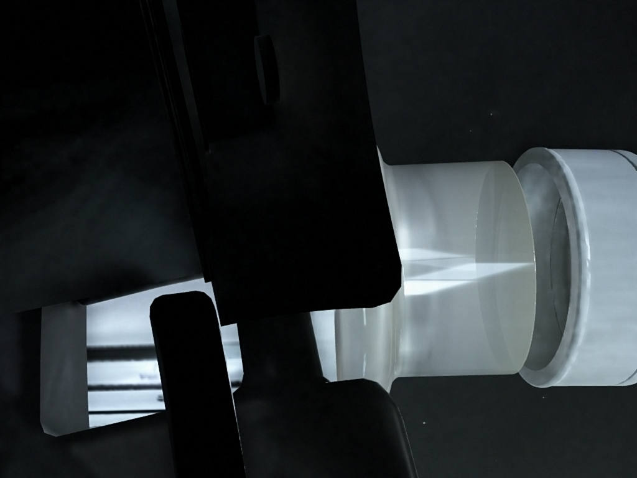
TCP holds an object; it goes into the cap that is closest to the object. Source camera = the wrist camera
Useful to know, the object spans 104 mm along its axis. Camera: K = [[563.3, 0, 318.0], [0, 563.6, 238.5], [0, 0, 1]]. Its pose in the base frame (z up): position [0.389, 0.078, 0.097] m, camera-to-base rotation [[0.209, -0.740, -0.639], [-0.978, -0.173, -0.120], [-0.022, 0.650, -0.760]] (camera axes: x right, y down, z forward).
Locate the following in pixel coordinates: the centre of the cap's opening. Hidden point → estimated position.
[528, 265]
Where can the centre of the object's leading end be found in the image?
[501, 266]
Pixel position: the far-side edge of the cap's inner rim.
[497, 265]
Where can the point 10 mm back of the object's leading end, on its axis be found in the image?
[440, 268]
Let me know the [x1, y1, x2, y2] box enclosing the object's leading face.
[476, 160, 537, 373]
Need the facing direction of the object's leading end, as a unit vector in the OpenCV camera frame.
[1.00, -0.04, -0.05]
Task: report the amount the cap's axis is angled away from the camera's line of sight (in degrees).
71°
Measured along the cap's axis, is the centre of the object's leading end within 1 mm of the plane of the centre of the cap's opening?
no
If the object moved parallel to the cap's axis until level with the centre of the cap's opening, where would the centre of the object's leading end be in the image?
[534, 266]
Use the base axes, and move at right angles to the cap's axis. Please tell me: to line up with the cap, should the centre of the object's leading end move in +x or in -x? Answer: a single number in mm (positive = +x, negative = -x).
-1.9
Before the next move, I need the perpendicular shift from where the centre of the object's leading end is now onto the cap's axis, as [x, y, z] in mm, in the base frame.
[-1.9, -0.4, -2.2]
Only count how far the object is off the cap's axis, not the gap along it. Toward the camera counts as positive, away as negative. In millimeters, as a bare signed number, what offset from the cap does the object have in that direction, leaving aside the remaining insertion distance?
2.9
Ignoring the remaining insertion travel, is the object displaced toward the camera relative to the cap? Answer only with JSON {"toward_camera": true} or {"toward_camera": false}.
{"toward_camera": true}
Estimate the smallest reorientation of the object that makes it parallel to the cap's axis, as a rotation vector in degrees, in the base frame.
[0, 0, -3]
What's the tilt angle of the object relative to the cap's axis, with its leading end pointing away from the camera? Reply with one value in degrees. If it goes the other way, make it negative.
-2
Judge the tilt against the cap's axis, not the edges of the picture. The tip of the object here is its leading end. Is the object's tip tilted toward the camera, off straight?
Yes.
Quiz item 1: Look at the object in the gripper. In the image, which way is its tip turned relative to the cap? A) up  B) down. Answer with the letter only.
A
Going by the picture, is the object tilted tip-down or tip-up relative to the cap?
tip-up
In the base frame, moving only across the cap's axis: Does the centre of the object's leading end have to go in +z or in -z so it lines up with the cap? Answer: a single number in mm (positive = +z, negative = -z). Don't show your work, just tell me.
-2.2
